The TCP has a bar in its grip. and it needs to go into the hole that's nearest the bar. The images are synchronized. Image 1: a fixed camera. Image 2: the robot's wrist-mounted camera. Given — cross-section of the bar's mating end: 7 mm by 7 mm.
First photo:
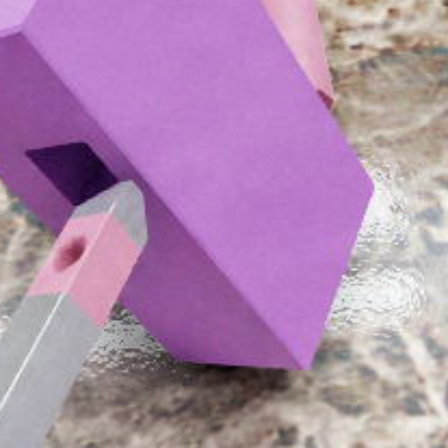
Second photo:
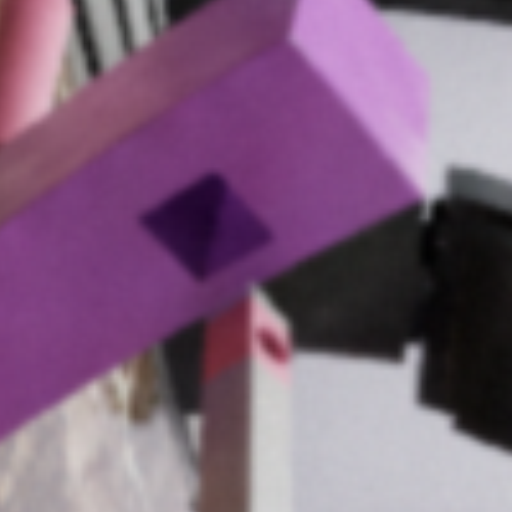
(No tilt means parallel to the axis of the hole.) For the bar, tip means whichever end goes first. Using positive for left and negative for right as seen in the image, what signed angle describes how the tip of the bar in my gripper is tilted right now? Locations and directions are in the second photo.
5°

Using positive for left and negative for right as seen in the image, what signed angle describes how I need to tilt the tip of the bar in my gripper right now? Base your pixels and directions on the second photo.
-5°

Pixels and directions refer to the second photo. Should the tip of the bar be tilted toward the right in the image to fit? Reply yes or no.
yes

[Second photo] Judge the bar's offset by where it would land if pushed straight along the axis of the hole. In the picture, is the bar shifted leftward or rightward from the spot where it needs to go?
It's shifted rightward.

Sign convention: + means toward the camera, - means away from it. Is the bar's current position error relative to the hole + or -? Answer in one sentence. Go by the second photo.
The error is -.

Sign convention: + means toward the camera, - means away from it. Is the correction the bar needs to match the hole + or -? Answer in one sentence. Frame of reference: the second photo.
The correction is +.
